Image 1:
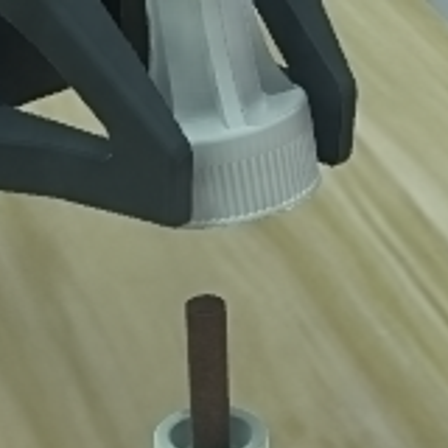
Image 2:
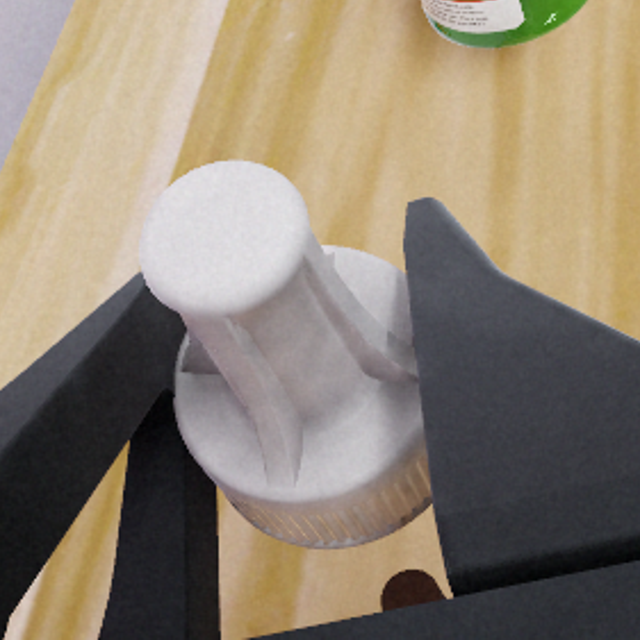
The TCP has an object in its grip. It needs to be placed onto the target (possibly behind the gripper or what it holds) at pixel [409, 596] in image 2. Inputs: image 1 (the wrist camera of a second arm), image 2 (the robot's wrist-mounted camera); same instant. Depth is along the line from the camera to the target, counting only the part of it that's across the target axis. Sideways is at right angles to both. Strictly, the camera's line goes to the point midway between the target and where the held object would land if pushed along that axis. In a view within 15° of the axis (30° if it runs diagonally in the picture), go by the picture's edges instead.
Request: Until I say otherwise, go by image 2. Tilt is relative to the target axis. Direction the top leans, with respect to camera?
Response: Toward the camera.
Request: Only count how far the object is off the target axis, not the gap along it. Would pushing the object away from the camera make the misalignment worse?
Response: Yes
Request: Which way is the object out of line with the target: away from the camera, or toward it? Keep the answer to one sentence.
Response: It is out of line away from the camera.
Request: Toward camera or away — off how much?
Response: 9.3 mm away from the camera.
